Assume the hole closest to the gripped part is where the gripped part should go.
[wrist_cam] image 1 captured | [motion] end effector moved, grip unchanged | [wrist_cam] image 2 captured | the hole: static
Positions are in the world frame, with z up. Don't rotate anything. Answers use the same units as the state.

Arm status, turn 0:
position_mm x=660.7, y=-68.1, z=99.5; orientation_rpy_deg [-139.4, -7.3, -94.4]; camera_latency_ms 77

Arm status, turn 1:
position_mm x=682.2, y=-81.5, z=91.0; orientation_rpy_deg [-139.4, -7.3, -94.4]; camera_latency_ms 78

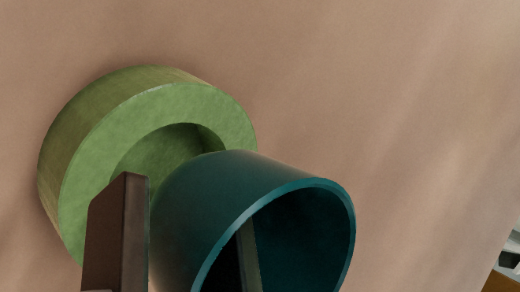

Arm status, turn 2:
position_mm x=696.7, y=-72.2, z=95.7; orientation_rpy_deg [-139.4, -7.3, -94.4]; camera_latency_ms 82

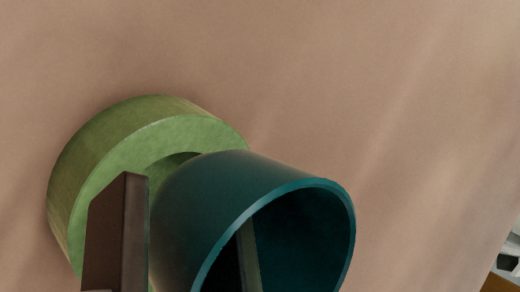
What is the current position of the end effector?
x=696.7, y=-72.2, z=95.7
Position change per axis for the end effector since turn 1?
x=14.5, y=9.3, z=4.7
